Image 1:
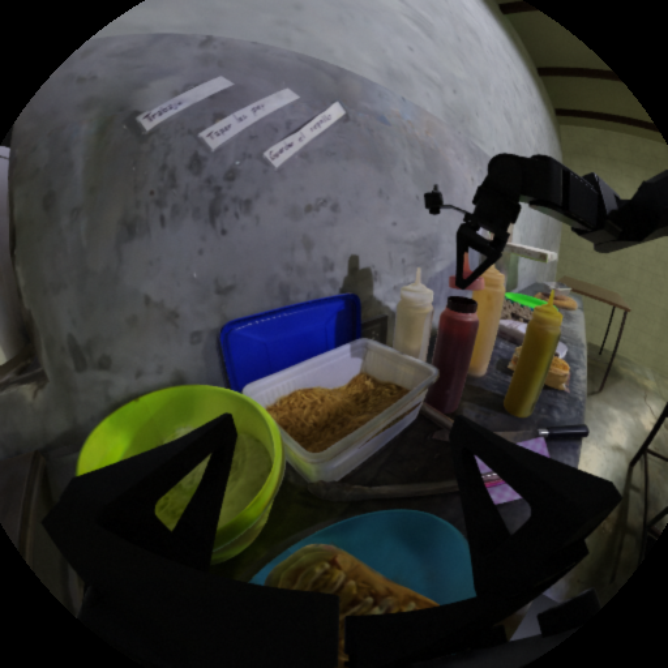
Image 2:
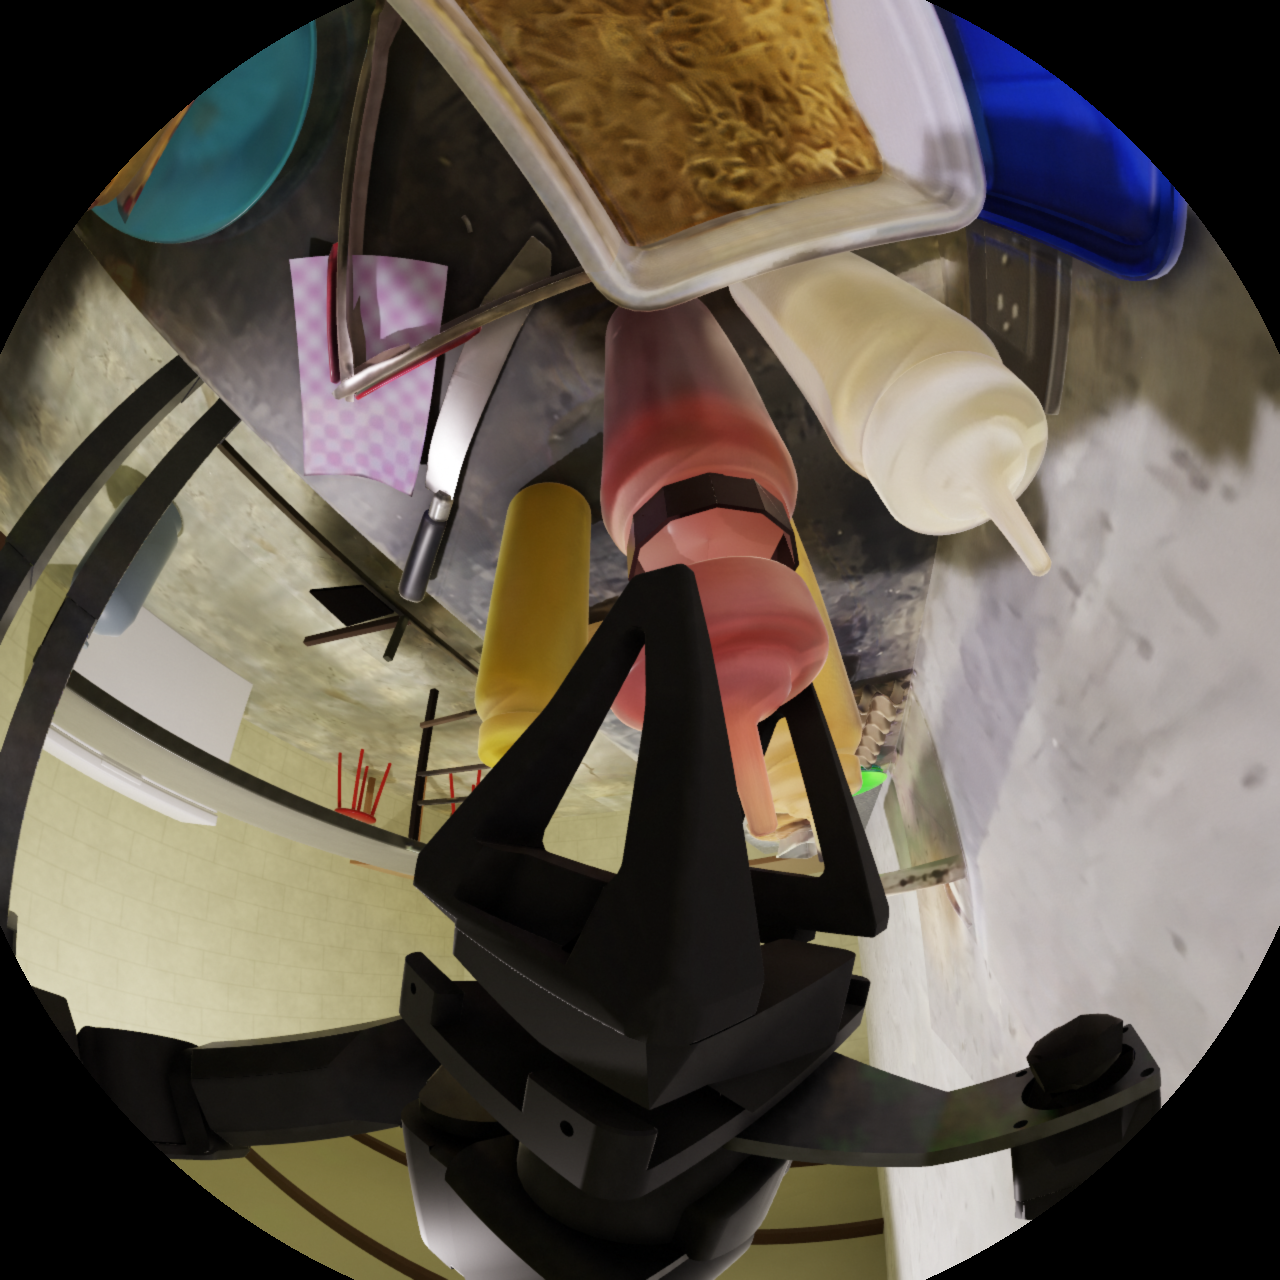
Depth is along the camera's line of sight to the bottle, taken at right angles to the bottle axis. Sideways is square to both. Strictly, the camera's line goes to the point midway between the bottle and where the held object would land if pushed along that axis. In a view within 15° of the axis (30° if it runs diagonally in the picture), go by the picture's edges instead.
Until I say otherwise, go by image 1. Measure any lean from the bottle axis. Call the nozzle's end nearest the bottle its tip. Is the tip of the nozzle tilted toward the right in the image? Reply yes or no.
yes
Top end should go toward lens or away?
toward
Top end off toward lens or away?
away
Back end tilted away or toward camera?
away
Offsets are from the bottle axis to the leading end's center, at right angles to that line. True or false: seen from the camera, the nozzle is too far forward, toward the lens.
True
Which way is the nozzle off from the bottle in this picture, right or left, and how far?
Right, 3.8 mm
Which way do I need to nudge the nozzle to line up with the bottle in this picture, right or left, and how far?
Left, 3.8 mm
